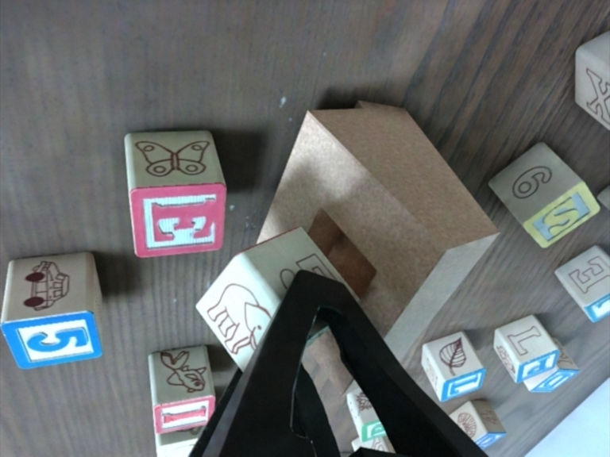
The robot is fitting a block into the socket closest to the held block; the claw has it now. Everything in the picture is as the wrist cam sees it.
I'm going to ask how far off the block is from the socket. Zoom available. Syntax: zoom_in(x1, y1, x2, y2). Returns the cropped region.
zoom_in(160, 180, 430, 450)
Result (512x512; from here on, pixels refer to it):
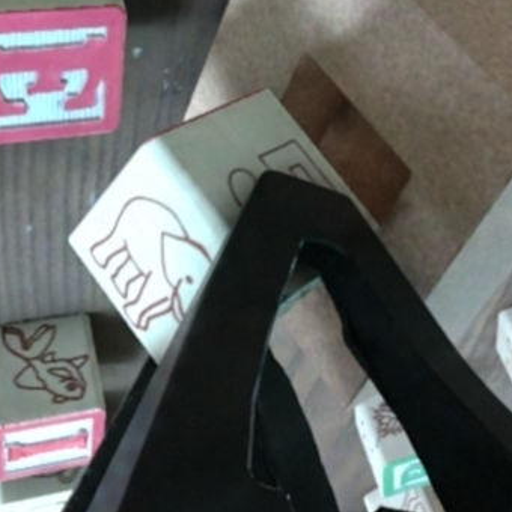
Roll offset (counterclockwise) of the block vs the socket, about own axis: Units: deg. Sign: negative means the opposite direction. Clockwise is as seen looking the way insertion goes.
-12
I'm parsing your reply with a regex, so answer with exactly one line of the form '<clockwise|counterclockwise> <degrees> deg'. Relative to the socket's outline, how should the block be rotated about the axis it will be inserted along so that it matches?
counterclockwise 12 deg
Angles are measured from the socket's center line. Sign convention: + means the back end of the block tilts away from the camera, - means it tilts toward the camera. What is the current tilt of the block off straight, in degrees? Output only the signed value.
-12
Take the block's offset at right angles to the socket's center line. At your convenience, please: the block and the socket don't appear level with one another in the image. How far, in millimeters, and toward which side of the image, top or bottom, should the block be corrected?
Toward the top, 3.0 mm
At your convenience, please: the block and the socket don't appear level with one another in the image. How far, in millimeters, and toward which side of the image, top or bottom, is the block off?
Toward the bottom, 3.0 mm
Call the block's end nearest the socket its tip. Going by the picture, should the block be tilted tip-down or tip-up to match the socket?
tip-down
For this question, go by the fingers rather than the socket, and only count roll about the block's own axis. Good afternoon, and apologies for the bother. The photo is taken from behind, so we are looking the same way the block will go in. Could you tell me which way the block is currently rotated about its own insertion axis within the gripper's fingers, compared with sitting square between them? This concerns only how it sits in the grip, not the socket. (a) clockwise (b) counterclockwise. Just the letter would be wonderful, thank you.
a
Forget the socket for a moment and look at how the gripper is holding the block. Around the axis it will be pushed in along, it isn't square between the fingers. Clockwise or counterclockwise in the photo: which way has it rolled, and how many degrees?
clockwise, 7 degrees
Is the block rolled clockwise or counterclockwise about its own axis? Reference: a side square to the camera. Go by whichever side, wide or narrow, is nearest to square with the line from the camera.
Counterclockwise
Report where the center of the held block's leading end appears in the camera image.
(278,201)
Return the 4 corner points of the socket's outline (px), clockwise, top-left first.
(304,48), (413,172), (341,288), (249,167)
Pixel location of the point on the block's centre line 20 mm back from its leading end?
(204,246)
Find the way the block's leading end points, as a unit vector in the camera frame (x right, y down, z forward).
[0.58, -0.26, 0.77]
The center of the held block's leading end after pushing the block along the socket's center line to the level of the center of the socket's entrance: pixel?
(327,186)
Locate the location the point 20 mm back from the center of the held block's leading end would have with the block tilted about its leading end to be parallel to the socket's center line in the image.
(182,232)
